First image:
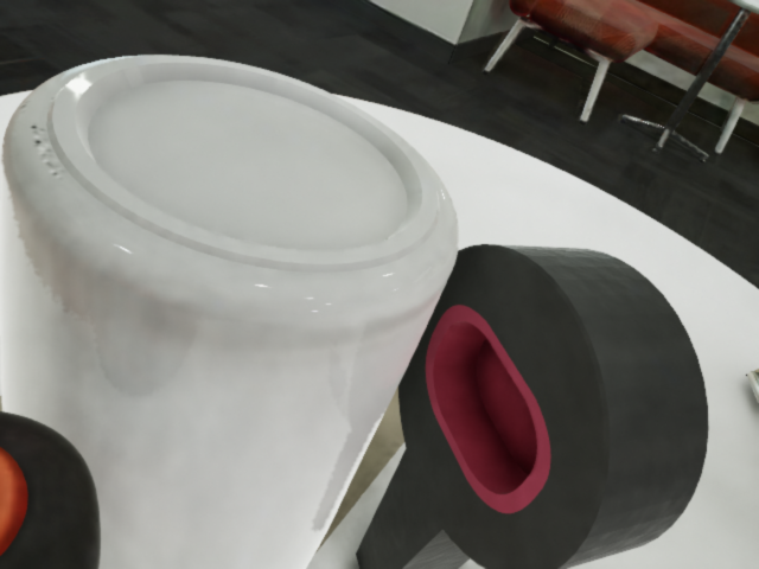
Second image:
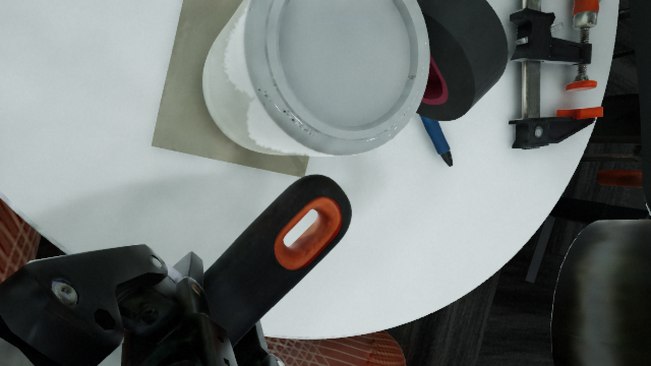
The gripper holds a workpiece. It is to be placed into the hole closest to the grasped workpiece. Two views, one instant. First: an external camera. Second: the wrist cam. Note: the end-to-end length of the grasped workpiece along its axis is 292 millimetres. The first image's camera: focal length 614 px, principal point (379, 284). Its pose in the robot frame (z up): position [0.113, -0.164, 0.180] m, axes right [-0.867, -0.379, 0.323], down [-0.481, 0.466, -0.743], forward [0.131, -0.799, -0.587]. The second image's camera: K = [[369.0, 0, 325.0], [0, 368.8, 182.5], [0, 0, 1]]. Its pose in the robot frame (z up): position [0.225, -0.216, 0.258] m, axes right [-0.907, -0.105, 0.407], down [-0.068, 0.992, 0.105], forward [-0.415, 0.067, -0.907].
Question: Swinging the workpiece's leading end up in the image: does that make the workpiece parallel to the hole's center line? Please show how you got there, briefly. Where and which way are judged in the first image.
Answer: Leading end at (100, 522)
10 mm back along its center line: (16, 540)
If it were straight, that would be at (16, 536)
The difference has a component of 4.1 px down in the image
At about 8.11 px/mm, that's 4.1 / 8.11 = 0.5 mm
Its rear end leans asin(0.5 / 10) = 3° that way, so its leading end points up in the image
Answer: no
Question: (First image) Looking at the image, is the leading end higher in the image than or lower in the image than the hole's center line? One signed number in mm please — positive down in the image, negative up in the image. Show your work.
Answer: Leading end at (100, 522), hole at (477, 405)
Gap along the axis ≈ 78.9 mm
Pushed straight in, it lands at (532, 450)
Its miss has a component of 52.6 px down in the image
Scale that way ≈ 4.86 px/mm
Offset = 52.6 / 4.86 = 10.8 mm
Answer: 10.8
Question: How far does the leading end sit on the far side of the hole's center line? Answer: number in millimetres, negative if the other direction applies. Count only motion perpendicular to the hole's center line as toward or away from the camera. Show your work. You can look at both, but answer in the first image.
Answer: The first image: leading end at (100, 522), hole at (477, 405)
The second image: leading end at (340, 188), hole at (416, 69)
Let g be the gap along the axis, d the offset away from the first image's camera, and s the offset downward in the first image
s ≈ 10.8 mm
In the first image it looks 53.6 mm out along the axis: 0.8 g + 0.6 d - 0.03 s = 53.6
In the second image it looks 18.5 mm across the axis (down is positive): -0.75 d + 0.66 s = 18.5
Solving: g = 78.8 mm, d = -15.2 mm
Answer: -15.2
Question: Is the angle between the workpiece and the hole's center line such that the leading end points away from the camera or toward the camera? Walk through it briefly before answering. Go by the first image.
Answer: If it were straight, the workpiece would be seen about 86° from end-on
It's seen about 89° from end-on
Its rear end leans 89 - 86 = 3° away from the camera, so its leading end points toward the camera
Answer: toward
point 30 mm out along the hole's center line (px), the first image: (358, 418)
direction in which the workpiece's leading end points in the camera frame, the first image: [0.89, -0.06, 0.45]
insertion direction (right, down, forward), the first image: [0.88, 0.00, 0.48]
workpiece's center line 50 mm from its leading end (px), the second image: (265, 257)
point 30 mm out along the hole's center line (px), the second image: (380, 102)
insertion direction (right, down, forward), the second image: [0.71, -0.66, 0.24]
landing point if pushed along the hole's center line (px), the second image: (439, 93)
